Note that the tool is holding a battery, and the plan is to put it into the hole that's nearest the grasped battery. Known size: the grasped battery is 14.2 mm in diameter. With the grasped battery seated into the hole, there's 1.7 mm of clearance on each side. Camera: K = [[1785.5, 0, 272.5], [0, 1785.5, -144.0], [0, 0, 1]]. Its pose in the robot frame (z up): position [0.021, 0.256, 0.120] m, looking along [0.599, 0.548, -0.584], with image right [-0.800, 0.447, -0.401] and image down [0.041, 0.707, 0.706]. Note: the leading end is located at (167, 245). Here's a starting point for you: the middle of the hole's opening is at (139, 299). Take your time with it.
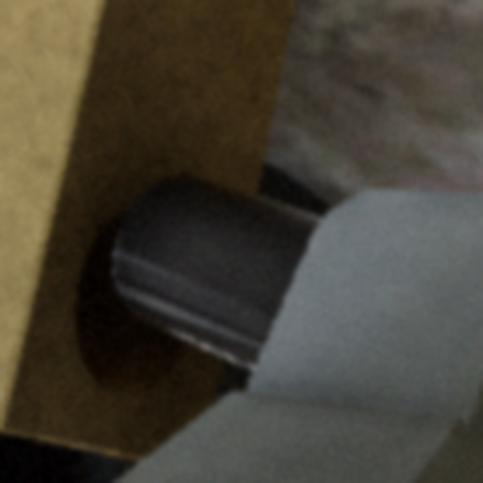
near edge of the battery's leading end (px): (111, 235)
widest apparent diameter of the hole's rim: 194 px
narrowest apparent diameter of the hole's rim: 122 px
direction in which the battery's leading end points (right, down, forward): [-0.69, -0.10, 0.72]
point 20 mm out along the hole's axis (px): (313, 324)
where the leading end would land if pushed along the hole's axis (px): (150, 243)
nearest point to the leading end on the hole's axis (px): (156, 302)

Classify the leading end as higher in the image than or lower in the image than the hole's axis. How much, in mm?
higher, 5 mm

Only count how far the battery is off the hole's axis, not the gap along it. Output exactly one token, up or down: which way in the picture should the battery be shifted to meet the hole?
down

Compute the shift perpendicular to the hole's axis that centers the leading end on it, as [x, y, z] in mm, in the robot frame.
[0.0, 2.2, 4.8]

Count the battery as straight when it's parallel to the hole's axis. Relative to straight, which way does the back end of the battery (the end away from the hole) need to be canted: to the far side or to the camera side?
Far side

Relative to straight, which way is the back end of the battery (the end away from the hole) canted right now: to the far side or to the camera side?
Camera side

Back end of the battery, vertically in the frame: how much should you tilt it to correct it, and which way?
10.4°, up

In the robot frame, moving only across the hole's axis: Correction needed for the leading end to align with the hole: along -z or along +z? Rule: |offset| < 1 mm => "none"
+z

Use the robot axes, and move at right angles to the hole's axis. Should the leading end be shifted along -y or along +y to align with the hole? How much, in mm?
+y, 2 mm

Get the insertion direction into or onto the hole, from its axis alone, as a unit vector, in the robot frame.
[1.00, 0.00, 0.00]
